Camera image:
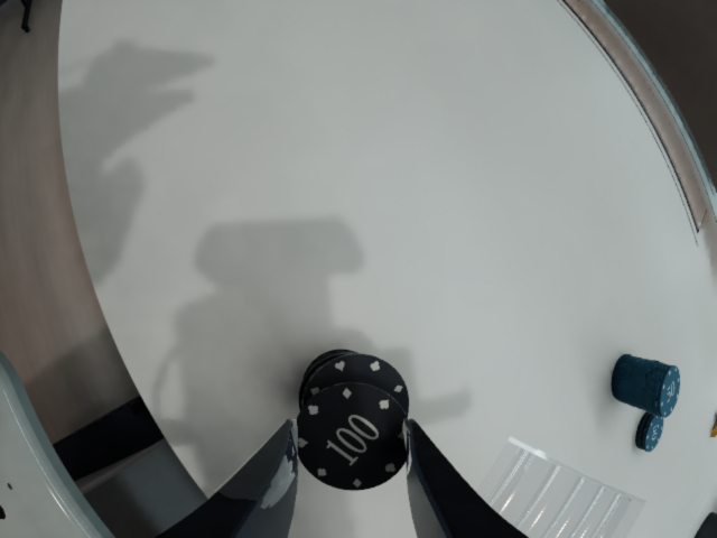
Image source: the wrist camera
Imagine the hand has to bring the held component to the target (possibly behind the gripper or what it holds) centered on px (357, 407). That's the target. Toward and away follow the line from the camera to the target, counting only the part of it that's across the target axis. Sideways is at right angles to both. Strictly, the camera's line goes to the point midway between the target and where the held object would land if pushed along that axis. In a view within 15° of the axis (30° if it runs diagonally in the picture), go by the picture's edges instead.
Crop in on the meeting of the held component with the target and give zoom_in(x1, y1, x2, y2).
zoom_in(210, 288, 460, 538)
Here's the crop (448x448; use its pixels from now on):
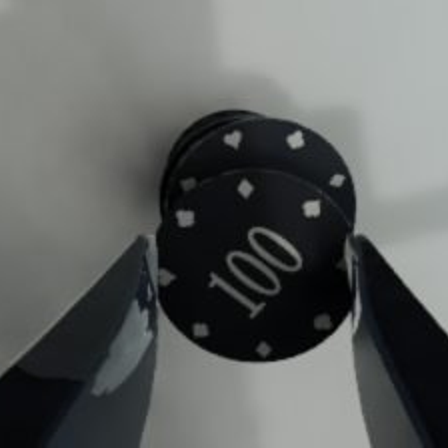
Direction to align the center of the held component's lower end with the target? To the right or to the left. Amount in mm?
Right, 7.1 mm
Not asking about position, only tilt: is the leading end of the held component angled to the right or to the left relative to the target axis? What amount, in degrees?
Right, 11°
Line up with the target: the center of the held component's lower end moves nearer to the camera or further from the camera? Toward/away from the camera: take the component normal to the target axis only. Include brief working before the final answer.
Leading end at (255,267), target at (264,213)
Gap along the axis ≈ 8.4 mm
Pushed straight on, it lands at (247,253)
Its miss has a component of 25.0 px further from the camera
Scale that way ≈ 4.64 px/mm
Offset = 25.0 / 4.64 = 5.4 mm
So: Nearer
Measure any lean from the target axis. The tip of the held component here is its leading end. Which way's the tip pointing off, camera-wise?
Away from the camera.
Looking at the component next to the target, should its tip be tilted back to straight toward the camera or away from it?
Its tip should be tilted back toward the camera.
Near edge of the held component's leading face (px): (203,180)
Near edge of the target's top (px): (214,132)
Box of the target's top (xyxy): [167, 119, 356, 301]
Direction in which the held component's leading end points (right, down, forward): [0.04, 0.17, 0.98]
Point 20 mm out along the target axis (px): (289,245)
